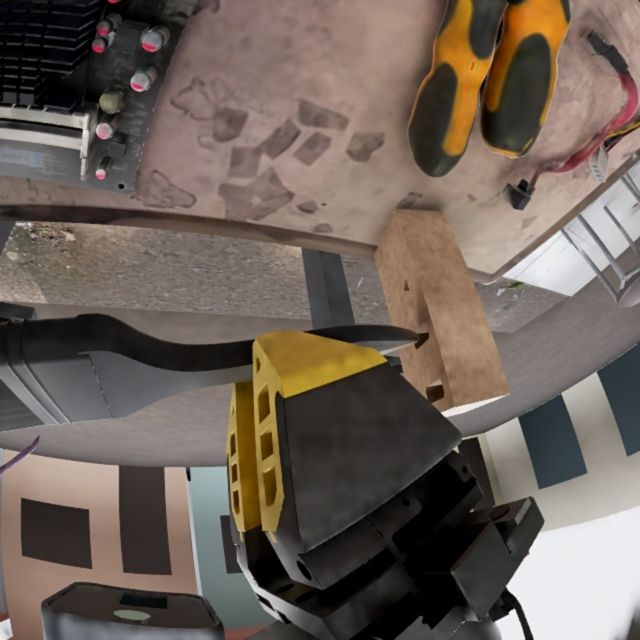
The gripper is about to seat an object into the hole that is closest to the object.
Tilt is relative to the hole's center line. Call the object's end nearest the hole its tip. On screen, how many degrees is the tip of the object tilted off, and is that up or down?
2°, up

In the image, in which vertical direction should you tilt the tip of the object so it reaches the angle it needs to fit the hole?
Down

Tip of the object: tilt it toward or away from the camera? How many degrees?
Toward, 23°
